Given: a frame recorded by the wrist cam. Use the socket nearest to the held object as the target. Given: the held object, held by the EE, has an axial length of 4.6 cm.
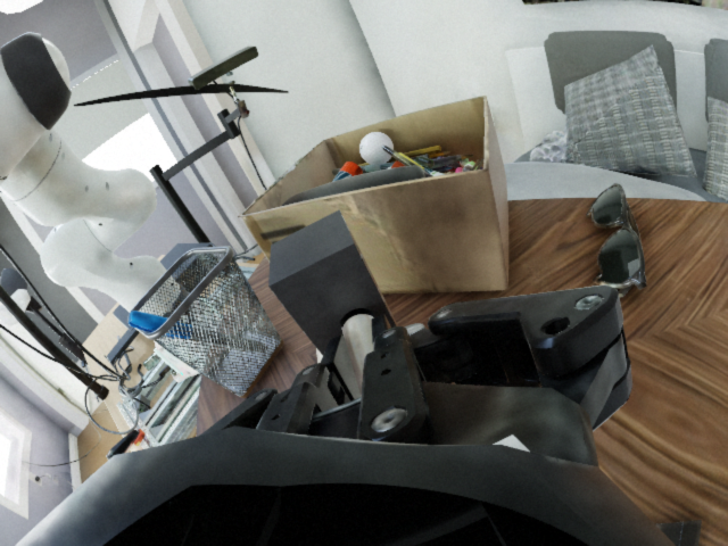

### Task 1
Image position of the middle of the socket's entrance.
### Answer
(357, 322)

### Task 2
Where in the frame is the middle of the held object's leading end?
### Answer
(358, 325)

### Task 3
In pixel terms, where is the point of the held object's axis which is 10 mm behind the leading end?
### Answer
(363, 339)

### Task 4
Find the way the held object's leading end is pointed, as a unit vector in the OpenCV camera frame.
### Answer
[-0.25, -0.58, 0.77]

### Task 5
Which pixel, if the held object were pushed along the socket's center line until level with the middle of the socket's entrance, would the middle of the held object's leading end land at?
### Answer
(357, 321)

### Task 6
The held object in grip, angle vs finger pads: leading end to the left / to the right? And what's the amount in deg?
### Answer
1 deg left

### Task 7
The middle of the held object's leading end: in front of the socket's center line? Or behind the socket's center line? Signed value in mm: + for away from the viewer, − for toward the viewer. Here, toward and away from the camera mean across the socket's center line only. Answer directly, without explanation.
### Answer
-0.8

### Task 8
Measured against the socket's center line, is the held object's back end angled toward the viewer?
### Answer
no

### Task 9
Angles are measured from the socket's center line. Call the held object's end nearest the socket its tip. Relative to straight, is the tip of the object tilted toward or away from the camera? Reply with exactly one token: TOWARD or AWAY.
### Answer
TOWARD

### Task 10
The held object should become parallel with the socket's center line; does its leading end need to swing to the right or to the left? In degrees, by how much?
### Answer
1 deg right
